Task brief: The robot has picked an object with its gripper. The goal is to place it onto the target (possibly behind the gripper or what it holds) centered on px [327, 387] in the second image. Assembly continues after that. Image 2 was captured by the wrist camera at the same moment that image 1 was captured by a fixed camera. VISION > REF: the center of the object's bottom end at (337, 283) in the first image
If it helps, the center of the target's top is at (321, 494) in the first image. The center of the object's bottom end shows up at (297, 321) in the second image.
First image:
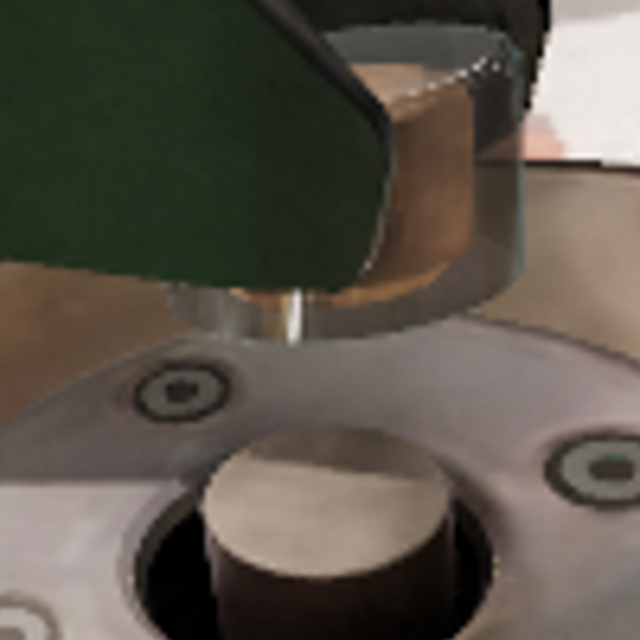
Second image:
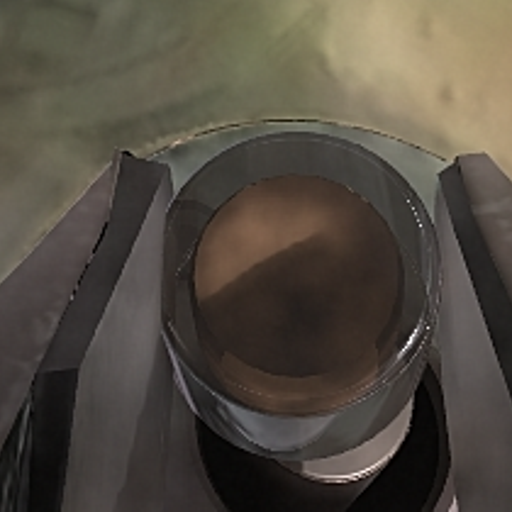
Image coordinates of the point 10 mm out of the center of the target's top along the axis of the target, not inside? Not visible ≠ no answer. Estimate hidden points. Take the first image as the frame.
(311, 402)
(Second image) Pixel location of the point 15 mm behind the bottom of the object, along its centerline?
(296, 270)
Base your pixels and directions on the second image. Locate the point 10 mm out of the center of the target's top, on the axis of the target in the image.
(352, 352)
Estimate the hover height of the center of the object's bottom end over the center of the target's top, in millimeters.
16.5 mm
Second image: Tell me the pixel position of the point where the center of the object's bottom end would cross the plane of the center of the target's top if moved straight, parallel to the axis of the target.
(260, 382)
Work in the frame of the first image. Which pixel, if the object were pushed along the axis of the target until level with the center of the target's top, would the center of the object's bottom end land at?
(351, 440)
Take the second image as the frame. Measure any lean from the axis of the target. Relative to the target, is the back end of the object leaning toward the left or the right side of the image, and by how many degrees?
Toward the left side, 14 degrees
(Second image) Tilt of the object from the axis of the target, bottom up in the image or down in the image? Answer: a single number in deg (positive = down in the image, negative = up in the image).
-5
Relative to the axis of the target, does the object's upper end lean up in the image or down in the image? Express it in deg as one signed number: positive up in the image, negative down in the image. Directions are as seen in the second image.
-5
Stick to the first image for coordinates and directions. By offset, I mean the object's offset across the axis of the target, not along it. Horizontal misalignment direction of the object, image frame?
right
